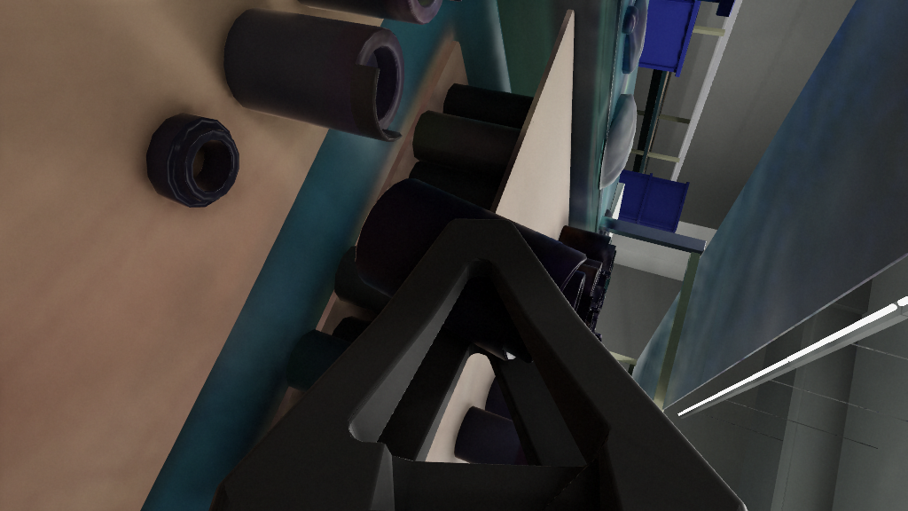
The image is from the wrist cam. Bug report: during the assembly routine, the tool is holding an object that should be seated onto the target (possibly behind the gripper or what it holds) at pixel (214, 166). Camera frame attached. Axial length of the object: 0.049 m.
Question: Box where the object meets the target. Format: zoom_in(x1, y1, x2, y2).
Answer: zoom_in(80, 0, 550, 470)
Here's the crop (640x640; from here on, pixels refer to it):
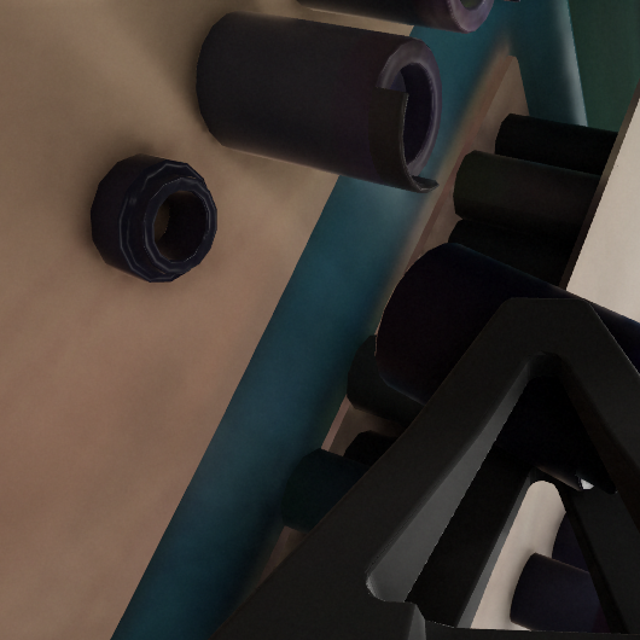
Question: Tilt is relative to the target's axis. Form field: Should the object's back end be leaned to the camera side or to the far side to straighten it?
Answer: The back end should be leaned 5° to the far side.
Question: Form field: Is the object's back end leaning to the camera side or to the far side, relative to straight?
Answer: The back end leans 5° to the camera side.
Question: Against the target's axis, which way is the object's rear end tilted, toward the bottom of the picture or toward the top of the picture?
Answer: Down
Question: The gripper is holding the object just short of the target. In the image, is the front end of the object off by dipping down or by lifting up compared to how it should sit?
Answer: up
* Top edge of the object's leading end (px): (457, 242)
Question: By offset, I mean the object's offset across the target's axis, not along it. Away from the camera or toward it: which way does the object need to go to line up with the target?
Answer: toward
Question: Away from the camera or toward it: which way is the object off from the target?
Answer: away
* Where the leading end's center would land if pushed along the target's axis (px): (212, 255)
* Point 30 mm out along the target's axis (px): (308, 260)
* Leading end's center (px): (425, 315)
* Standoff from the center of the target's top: 51.5 mm
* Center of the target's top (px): (182, 226)
